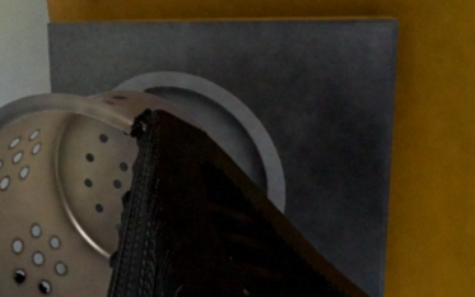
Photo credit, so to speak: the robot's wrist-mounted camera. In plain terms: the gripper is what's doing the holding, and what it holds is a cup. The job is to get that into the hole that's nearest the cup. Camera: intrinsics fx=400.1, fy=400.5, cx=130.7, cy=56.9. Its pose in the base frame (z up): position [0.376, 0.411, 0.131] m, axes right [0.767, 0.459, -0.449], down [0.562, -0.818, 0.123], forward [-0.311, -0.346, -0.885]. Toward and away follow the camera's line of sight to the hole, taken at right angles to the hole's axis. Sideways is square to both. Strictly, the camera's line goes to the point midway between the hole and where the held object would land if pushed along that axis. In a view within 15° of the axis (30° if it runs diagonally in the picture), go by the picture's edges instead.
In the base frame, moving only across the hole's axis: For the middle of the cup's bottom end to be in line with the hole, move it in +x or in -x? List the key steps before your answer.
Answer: Move right ≈ 6.3 mm, along [0.99, -0.16, 0.00]
Move away from the camera ≈ 6.4 mm, along [-0.16, -0.99, 0.00]
x: 6.3 × 0.99 + 6.4 × -0.16 = 5.2 mm
=> +x

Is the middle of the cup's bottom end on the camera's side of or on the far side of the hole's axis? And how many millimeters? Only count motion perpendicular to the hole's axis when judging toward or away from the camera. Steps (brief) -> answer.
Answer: Leading end at [137, 184], hole at [172, 176]
Gap along the axis ≈ 28.5 mm
Pushed straight in, it lands at [170, 152]
Its miss has a component of 15.3 px towards the camera
Scale that way ≈ 2.37 px/mm
Offset = 15.3 / 2.37 = 6.5 mm
=> Camera's side, 6.5 mm

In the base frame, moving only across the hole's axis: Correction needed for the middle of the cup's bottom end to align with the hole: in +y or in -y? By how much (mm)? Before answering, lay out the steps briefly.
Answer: Move right ≈ 6.3 mm, along [0.99, -0.16, 0.00]
Move away from the camera ≈ 6.4 mm, along [-0.16, -0.99, 0.00]
y: 6.3 × -0.16 + 6.4 × -0.99 = -7.3 mm
=> -y, 7.3 mm

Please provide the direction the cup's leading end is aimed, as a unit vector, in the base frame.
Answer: [-0.06, 0.02, -1.00]

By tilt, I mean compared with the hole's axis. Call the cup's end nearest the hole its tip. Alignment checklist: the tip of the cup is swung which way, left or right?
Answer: left

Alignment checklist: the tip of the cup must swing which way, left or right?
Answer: right

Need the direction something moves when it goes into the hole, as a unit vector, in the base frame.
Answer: [0.00, 0.00, -1.00]
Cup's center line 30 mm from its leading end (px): [86, 241]
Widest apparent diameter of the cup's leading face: 202 px
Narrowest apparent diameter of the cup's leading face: 162 px
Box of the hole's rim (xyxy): [94, 86, 267, 264]
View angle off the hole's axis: 31 degrees
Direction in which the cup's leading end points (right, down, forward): [0.41, -0.17, 0.90]
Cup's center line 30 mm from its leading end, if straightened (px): [81, 235]
